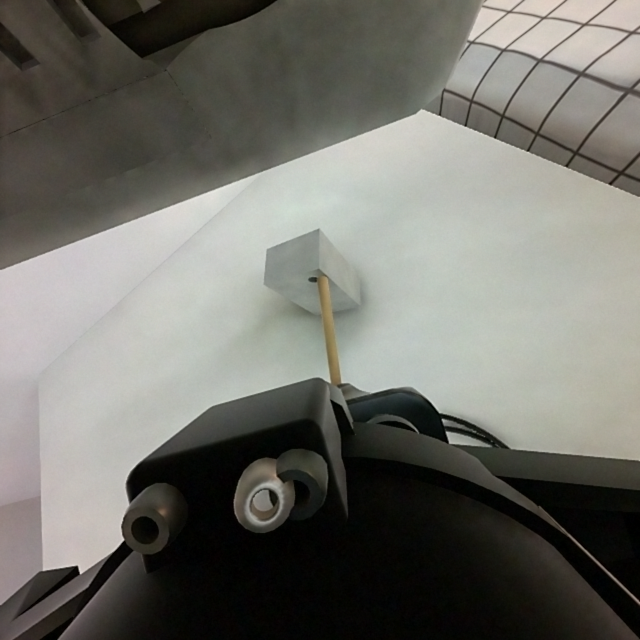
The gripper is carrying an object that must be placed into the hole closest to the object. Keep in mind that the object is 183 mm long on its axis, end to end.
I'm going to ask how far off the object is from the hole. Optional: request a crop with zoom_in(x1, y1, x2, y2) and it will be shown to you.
zoom_in(270, 250, 370, 350)
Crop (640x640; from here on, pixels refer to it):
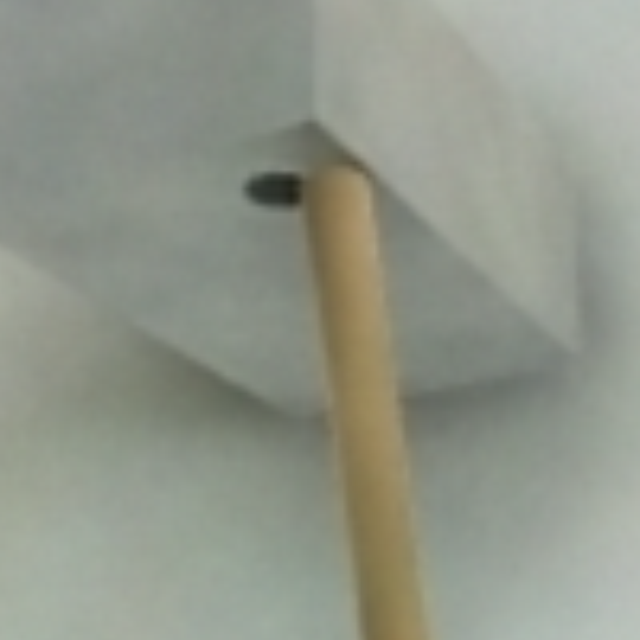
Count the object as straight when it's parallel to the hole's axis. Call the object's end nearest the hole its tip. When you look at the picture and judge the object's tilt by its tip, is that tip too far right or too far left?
The tip is too far left.
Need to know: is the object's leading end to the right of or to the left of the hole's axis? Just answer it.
Right
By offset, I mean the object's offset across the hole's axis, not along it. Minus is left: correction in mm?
-5.3 mm
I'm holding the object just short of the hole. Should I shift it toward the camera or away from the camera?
I should shift it away from the camera.
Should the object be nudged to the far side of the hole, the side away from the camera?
Yes
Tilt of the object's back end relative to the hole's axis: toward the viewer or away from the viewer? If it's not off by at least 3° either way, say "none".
none
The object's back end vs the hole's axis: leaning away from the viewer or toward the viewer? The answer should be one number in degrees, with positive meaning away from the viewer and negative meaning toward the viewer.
-1
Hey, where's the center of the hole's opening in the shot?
(280, 190)
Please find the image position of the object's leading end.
(333, 185)
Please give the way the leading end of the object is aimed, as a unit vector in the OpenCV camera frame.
[-0.12, -0.93, 0.34]
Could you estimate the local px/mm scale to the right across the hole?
9.8
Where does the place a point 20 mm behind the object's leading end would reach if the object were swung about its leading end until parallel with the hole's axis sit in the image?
(333, 374)
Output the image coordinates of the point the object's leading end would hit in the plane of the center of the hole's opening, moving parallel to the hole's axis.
(333, 167)
